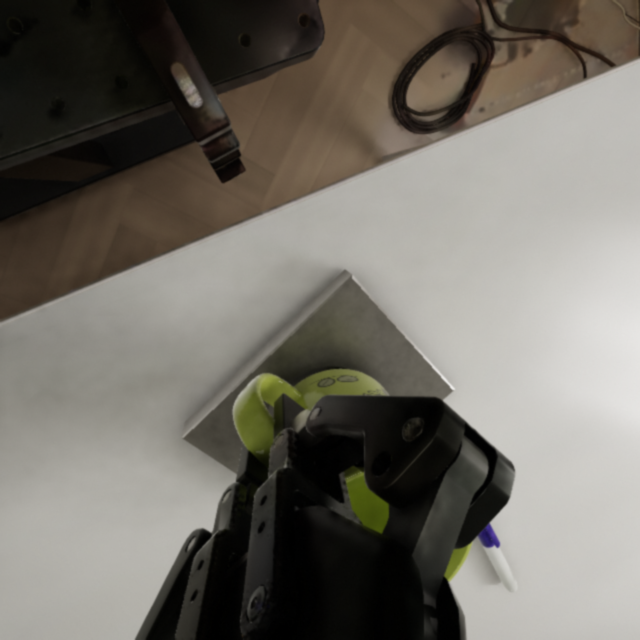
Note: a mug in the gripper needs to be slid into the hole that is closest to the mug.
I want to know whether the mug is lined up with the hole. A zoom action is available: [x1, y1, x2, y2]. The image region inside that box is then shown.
[60, 260, 420, 620]
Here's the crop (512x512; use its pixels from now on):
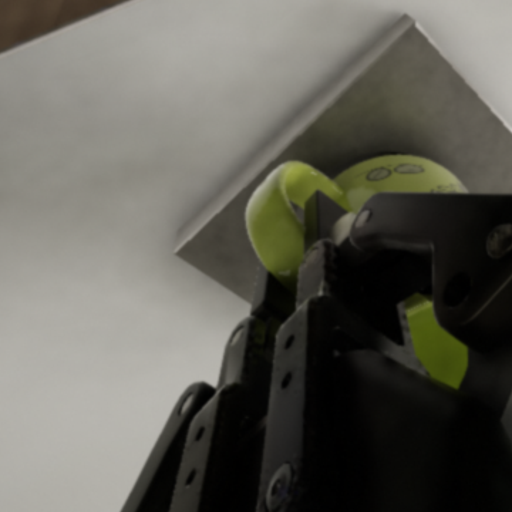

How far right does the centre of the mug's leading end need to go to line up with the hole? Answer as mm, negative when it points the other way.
-4.9

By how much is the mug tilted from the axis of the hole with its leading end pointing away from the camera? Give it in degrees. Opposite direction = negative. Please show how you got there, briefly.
Leading end at [390, 235]
50 mm back along its center line: [419, 307]
If it were straight, that would be at [421, 313]
The difference has a component of 5.6 px towards the camera
At about 1.98 px/mm, that's 5.6 / 1.98 = 2.8 mm
Its tail end leans asin(2.8 / 50) = 3° that way, so its leading end points away from the camera
Final answer: +3

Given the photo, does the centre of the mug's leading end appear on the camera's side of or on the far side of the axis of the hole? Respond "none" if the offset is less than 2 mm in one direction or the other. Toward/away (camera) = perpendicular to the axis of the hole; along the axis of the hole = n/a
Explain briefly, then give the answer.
Leading end at [390, 235], hole at [376, 226]
Gap along the axis ≈ 22.5 mm
Pushed straight in, it lands at [379, 209]
Its miss has a component of 14.0 px towards the camera
Scale that way ≈ 1.61 px/mm
Offset = 14.0 / 1.61 = 8.7 mm
Final answer: Camera's side
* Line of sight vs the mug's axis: 35°
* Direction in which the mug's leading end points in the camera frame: [-0.18, -0.28, 0.94]
